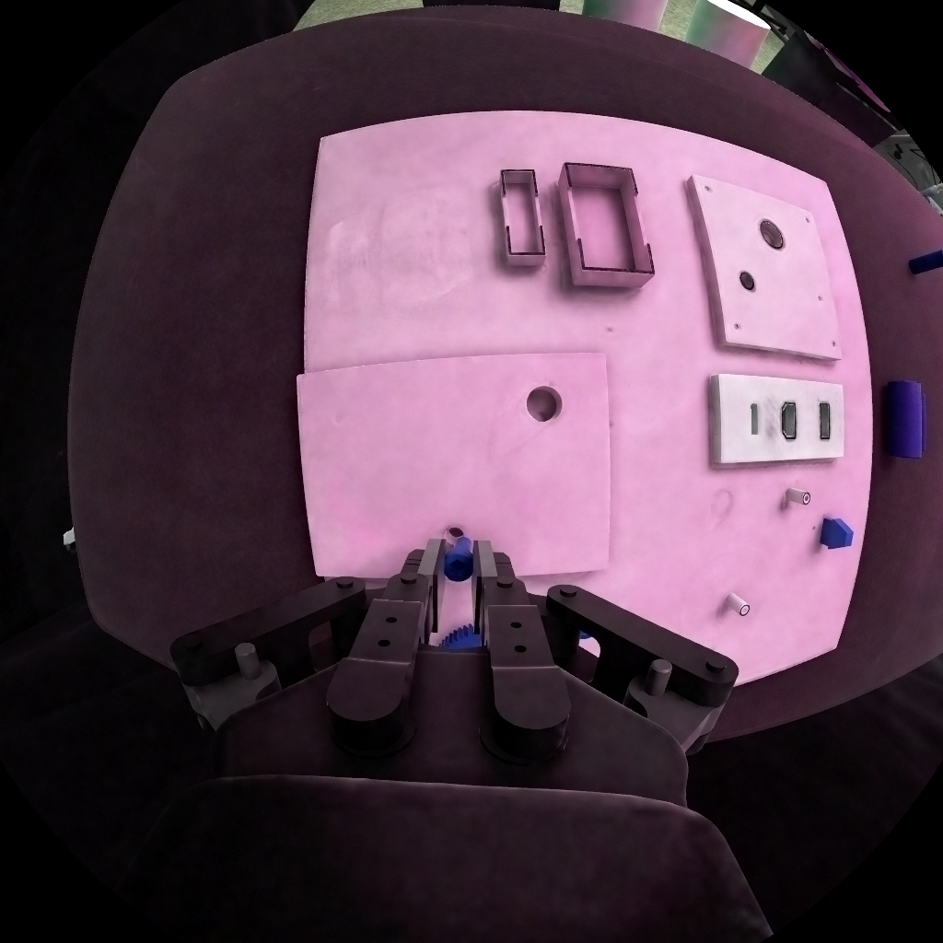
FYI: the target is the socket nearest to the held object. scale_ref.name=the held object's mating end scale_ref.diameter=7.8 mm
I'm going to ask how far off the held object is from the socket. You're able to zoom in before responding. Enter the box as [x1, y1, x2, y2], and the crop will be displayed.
[410, 490, 510, 590]
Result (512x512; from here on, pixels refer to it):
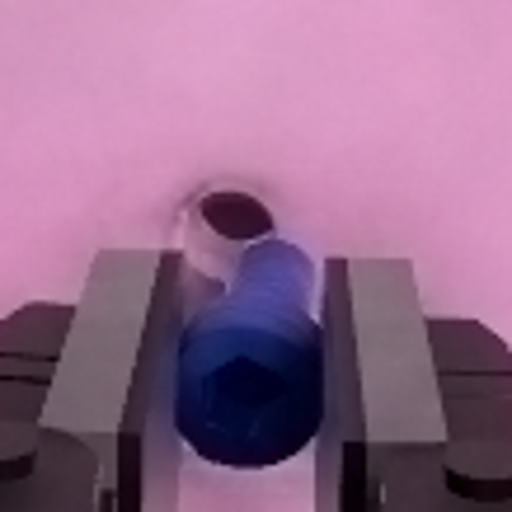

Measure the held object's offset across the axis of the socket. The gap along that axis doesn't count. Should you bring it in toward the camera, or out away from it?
In toward the camera

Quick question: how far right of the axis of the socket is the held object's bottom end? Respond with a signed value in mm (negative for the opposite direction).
5.0

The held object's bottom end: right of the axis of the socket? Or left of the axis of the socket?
right

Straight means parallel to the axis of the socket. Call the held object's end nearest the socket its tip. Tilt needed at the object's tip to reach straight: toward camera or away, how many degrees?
Away, 3°

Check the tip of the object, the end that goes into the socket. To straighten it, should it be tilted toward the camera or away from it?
Away from it

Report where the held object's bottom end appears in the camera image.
(274, 278)

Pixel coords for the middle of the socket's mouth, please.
(229, 236)

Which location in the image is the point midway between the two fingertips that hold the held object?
(249, 401)

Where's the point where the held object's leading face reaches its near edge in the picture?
(285, 239)

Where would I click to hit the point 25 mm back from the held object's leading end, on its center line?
(246, 391)

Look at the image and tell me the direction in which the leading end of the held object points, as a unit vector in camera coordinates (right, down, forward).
[0.07, -0.17, 0.98]

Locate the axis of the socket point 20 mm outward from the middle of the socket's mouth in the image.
(206, 306)

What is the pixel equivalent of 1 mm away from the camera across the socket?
10.3

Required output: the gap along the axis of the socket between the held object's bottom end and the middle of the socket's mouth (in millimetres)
5.3 mm

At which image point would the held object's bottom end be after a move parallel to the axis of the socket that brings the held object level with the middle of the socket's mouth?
(278, 260)
